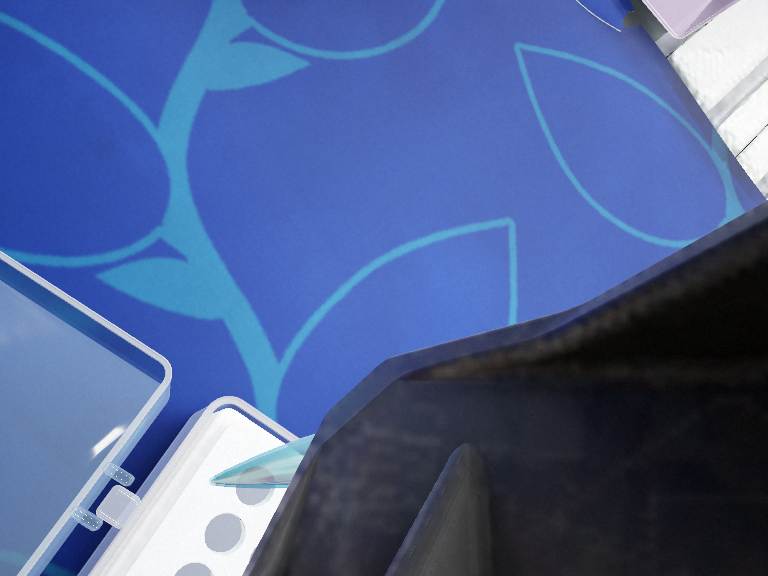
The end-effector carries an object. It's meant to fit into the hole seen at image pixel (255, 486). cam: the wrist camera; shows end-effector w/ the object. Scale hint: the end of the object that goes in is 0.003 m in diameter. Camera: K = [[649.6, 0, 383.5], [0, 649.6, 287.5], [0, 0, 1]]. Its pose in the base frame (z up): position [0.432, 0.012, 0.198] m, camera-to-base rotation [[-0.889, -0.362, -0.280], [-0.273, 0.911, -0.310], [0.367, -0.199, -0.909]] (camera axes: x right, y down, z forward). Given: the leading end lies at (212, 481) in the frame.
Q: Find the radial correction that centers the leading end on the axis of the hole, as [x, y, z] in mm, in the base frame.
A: [-9.5, -1.0, 0.0]

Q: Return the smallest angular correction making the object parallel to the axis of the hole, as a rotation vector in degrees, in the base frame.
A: [-10, 8, 0]

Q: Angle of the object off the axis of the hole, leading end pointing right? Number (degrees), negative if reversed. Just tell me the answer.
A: -11

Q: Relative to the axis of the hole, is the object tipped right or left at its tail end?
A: Right

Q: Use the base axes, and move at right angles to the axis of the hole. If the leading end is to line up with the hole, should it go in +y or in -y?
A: -y

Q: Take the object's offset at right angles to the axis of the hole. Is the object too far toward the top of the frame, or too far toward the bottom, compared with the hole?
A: Too far toward the top

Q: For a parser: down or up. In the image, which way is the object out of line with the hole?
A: up

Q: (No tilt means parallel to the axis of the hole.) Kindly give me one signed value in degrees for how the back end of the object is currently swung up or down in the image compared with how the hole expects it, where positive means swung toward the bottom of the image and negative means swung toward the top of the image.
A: -7°

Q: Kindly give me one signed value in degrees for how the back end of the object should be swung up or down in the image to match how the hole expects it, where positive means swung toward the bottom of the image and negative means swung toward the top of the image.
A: +7°

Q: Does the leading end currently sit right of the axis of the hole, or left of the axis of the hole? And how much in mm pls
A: Left, 9 mm

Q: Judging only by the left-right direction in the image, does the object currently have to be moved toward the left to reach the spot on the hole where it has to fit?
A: No
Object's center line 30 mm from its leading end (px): (275, 468)

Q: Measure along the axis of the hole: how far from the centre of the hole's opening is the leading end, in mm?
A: Hard to tell from nearly end-on: about 0 to 10 mm. A look from the side would help.
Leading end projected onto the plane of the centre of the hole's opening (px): (208, 478)
